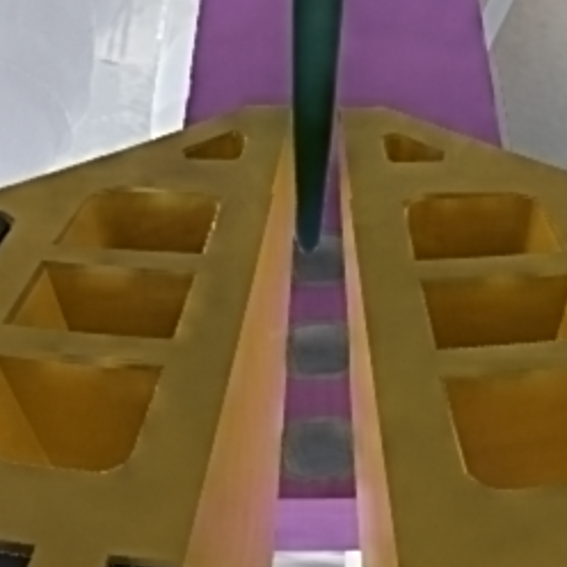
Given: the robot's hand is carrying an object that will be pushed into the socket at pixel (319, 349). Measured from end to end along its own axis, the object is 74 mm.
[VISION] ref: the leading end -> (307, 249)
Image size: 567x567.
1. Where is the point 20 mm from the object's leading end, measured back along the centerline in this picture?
(312, 147)
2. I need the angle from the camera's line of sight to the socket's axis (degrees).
23.5 deg
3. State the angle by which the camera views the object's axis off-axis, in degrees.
32.8 deg
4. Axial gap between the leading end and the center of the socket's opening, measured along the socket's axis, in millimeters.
16.0 mm
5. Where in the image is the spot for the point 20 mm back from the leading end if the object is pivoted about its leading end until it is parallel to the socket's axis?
(287, 157)
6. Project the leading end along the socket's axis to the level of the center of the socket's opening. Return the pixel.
(320, 305)
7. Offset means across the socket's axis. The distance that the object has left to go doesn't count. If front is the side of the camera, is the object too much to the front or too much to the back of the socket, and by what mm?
Too much to the back, 6.4 mm.
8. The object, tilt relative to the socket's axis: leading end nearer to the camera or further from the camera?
Nearer
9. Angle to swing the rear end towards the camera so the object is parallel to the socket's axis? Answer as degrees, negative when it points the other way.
2.4
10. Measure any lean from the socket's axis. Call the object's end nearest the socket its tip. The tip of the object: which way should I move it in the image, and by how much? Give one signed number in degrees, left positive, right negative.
-7.9°
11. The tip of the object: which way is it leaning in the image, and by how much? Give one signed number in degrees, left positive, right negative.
7.9°
